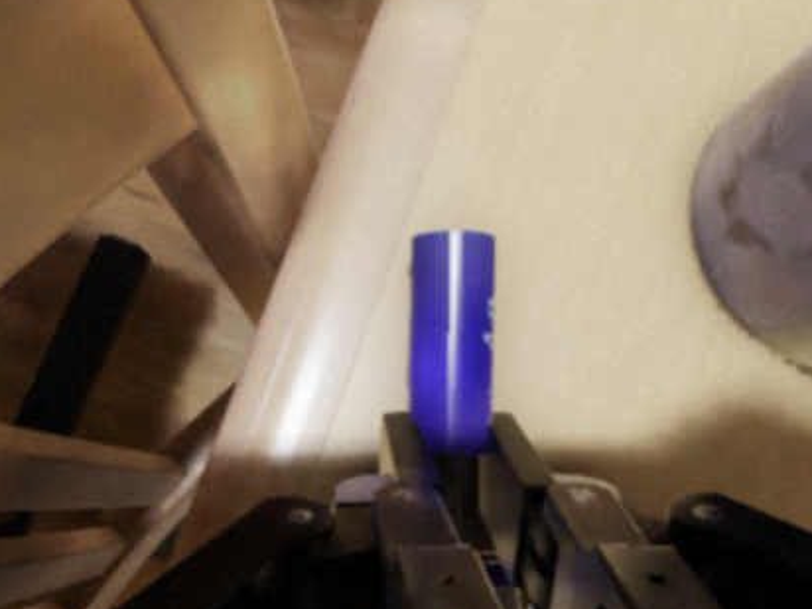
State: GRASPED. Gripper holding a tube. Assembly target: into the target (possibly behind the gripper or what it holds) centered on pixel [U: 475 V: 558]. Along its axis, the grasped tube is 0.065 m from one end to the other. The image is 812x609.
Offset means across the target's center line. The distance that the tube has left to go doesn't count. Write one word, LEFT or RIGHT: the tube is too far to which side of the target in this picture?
LEFT
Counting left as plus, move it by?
-5.6 mm
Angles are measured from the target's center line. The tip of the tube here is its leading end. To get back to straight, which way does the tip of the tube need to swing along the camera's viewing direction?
Toward the camera
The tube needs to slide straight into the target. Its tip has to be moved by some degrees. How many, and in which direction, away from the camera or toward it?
4.2 degrees, toward the camera.
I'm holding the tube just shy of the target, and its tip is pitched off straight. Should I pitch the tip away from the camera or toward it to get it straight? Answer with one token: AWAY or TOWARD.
TOWARD
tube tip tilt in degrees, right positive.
-5.1
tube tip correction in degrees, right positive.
5.1
